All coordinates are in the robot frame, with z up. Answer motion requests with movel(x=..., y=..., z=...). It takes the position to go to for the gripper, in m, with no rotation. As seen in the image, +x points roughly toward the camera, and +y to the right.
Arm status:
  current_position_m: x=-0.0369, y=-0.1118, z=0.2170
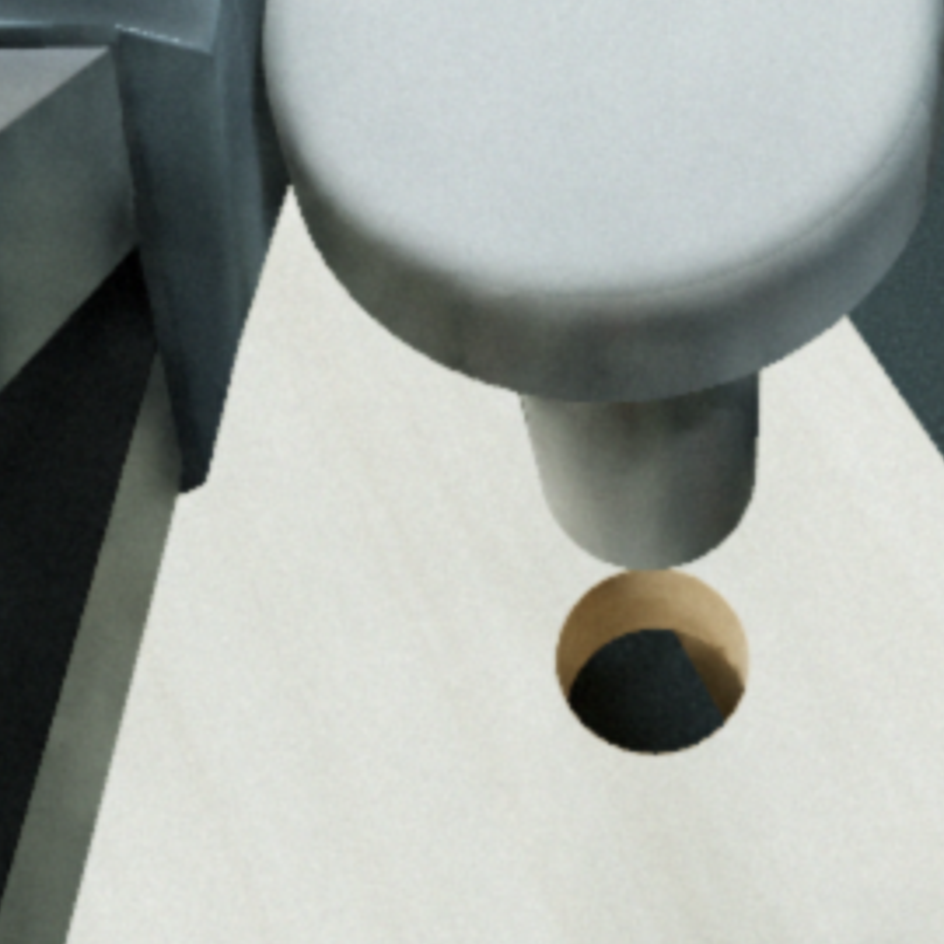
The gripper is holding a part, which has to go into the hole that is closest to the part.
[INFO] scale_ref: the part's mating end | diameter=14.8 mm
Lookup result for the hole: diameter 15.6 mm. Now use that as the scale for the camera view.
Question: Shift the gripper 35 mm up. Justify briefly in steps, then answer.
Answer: Now at x=-0.0369, y=-0.1118, z=0.2170
Move by x=0.0000, y=0.0000, z=0.0350
x: -0.0369 + 0.0000 = -0.0369
y: -0.1118 + 0.0000 = -0.1118
z: 0.2170 + 0.0350 = 0.2520
Answer: movel(x=-0.0369, y=-0.1118, z=0.2520)

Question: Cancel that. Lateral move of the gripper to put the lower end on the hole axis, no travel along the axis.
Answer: movel(x=-0.0419, y=-0.1120, z=0.2170)
